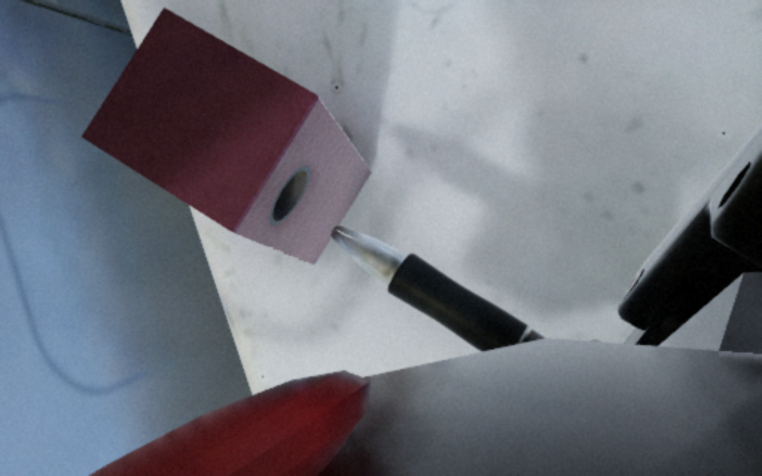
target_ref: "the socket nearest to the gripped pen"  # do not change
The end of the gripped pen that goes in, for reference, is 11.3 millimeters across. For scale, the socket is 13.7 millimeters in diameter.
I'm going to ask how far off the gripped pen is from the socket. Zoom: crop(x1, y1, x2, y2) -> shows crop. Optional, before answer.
crop(260, 100, 510, 350)
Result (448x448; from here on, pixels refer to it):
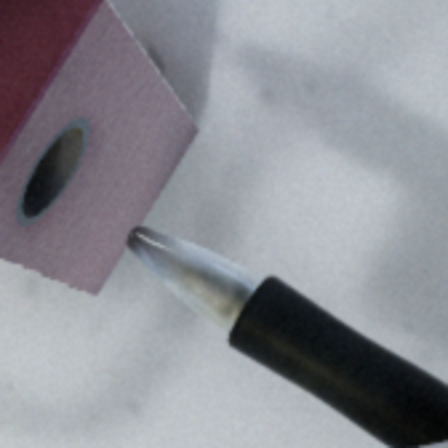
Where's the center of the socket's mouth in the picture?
[53, 172]
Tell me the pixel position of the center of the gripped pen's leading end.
[131, 234]
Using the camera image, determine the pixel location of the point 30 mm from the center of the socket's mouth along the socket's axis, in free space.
[246, 289]
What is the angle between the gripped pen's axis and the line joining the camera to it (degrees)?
76°
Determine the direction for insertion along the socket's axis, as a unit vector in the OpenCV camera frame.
[-0.84, -0.51, 0.19]
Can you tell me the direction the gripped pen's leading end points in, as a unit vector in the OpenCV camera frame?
[-0.84, -0.52, 0.18]
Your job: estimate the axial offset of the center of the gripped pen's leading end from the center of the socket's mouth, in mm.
11.3 mm
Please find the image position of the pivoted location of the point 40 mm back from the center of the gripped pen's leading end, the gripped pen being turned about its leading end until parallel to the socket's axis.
[385, 390]
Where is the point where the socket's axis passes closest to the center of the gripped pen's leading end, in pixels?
[124, 215]
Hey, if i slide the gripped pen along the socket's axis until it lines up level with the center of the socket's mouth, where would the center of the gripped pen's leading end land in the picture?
[63, 192]
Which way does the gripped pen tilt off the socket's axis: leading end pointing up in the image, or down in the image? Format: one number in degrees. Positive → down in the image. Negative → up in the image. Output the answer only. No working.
0
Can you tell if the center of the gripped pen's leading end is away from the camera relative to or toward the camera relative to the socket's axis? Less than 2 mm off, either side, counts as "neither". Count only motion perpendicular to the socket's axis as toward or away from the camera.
away
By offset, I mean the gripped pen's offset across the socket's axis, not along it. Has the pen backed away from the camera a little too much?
Yes
